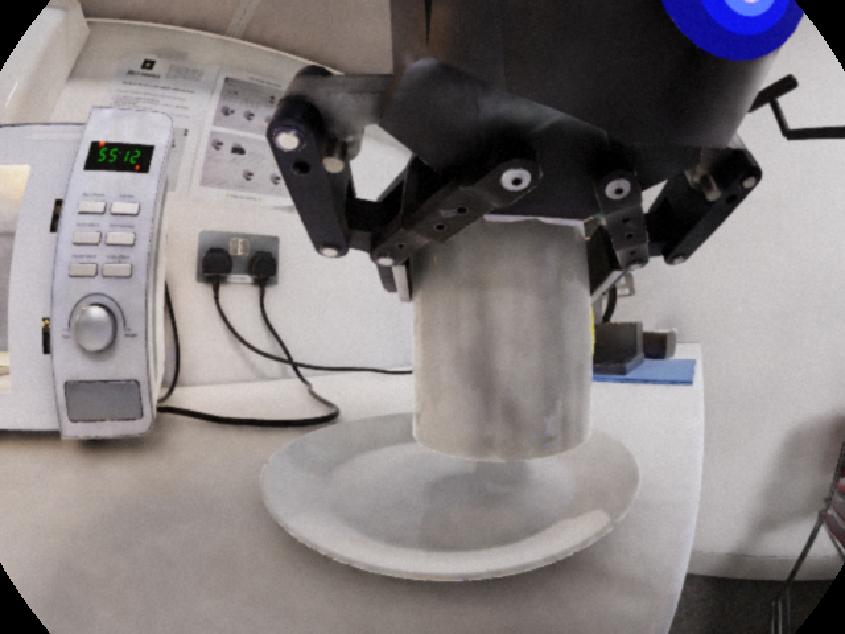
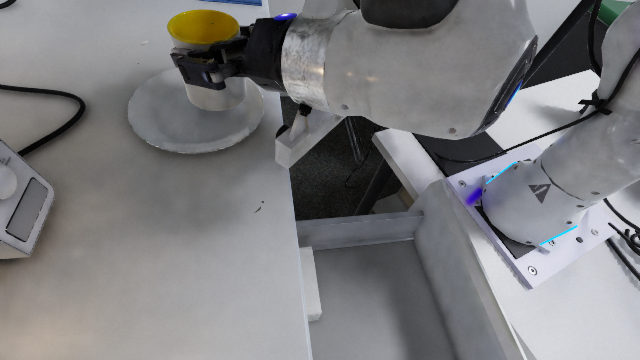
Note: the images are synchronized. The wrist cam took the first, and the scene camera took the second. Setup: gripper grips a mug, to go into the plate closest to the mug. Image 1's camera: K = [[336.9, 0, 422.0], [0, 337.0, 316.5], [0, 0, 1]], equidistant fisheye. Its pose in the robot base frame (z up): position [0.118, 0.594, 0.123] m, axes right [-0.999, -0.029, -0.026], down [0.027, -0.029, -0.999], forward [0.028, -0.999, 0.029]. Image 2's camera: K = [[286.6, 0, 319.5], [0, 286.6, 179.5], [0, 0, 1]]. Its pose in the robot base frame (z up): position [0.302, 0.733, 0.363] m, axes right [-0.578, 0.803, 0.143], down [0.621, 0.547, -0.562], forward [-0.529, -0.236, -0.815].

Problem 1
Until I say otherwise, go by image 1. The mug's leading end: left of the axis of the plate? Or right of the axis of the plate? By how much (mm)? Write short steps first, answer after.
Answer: Lower end at (502, 432), plate at (450, 454)
Gap along the axis ≈ 16.2 mm
Pushed straight in, it lands at (501, 463)
Its miss has a component of 51.0 px right
Scale that way ≈ 2.03 px/mm
Offset = 51.0 / 2.03 = 25.1 mm
Final answer: 25.1 mm right
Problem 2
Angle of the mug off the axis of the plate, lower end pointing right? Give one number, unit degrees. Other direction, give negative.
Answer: 0
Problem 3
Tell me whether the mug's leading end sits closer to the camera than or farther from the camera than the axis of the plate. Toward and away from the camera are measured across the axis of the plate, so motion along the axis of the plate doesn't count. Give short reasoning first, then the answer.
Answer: Image 1: lower end at (502, 432), plate at (450, 454)
Image 2: lower end at (218, 92), plate at (199, 103)
Let g be the gap along the axis, d the offset away from image 1's camera, and s the offset to the right in image 1
s ≈ 25.1 mm
In image 1 it looks 9.4 mm out along the axis: 0.93 g + 0.37 d - 0.03 s = 9.4
In image 2 it looks 28.3 mm across the axis (right is positive): -0.42 d + 0.91 s = 28.3
Solving: g = 16.1 mm, d = -13.0 mm
Final answer: closer
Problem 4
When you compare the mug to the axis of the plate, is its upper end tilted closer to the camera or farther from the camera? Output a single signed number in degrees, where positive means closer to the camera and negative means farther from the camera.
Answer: -3
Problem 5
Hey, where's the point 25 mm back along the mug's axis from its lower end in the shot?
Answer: (502, 378)
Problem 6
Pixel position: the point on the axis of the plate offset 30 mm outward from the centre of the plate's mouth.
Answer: (449, 398)
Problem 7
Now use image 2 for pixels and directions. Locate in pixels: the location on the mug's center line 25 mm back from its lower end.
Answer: (214, 77)
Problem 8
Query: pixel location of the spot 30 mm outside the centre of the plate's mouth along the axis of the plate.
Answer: (195, 86)
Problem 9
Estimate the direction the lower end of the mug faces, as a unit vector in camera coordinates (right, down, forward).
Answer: [-0.11, 0.59, 0.80]
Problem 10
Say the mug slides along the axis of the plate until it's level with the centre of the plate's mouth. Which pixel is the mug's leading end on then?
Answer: (219, 101)
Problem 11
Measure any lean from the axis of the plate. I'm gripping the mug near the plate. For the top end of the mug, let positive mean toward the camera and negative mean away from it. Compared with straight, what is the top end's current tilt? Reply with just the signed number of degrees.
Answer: -2
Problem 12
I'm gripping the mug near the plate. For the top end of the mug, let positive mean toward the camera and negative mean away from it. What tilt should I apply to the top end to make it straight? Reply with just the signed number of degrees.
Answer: 2
